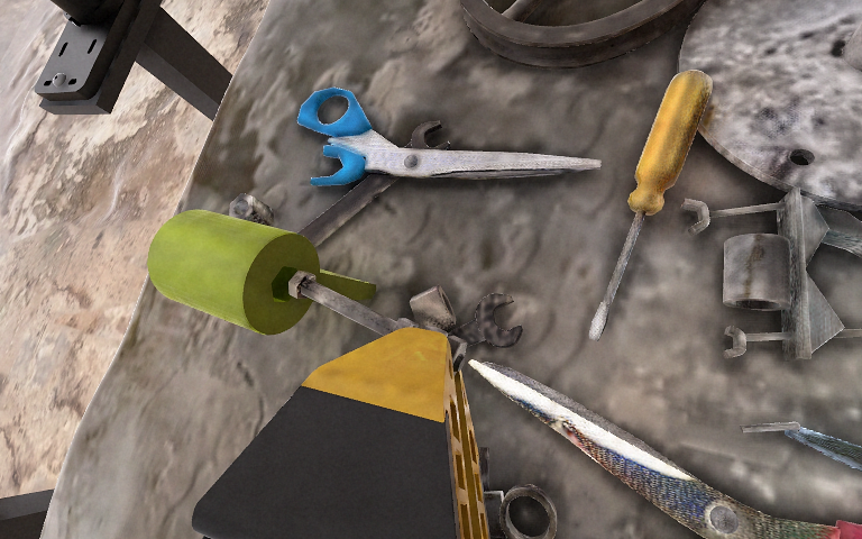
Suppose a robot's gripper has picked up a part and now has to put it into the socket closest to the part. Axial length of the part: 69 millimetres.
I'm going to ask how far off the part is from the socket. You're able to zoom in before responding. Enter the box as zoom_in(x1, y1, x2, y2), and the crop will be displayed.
zoom_in(200, 180, 390, 370)
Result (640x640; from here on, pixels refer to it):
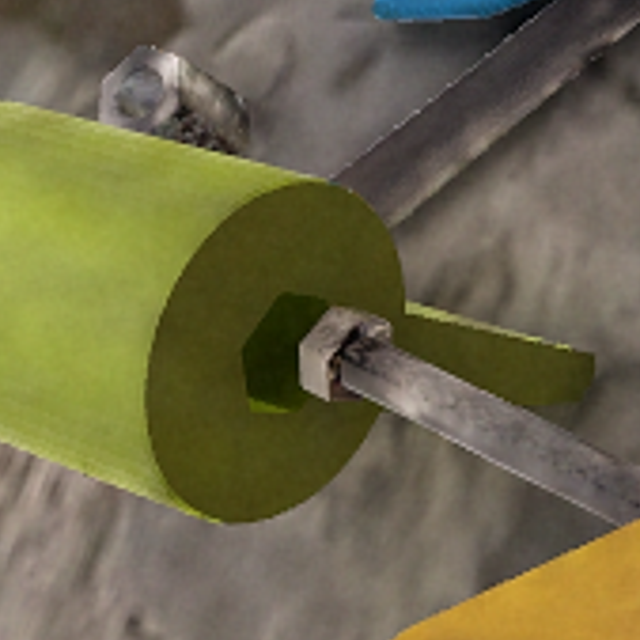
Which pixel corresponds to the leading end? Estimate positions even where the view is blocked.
x=333, y=348
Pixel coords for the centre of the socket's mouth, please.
x=289, y=353
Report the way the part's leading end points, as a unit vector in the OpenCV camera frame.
[-0.86, -0.35, 0.38]
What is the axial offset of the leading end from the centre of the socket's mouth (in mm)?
8 mm
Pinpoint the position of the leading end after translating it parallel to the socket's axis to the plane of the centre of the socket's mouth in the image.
x=278, y=331
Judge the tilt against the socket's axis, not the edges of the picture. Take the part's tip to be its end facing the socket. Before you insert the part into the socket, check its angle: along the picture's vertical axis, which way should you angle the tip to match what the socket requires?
Down
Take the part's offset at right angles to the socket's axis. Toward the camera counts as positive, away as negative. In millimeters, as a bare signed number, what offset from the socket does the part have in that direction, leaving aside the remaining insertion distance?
3
